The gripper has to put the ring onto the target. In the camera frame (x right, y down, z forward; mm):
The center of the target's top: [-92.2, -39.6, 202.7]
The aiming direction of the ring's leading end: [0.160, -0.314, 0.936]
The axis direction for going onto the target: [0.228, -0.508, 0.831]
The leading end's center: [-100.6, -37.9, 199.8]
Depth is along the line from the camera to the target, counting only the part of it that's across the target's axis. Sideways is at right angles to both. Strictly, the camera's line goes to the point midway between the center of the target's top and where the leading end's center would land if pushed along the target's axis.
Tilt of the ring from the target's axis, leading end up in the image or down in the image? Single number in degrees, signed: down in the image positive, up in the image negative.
10
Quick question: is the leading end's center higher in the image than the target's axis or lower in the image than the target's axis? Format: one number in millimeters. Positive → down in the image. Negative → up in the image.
-3.5
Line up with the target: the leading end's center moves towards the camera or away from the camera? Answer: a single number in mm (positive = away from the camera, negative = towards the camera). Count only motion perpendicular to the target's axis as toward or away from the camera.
-6.5
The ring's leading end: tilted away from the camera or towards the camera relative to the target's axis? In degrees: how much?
9 degrees away
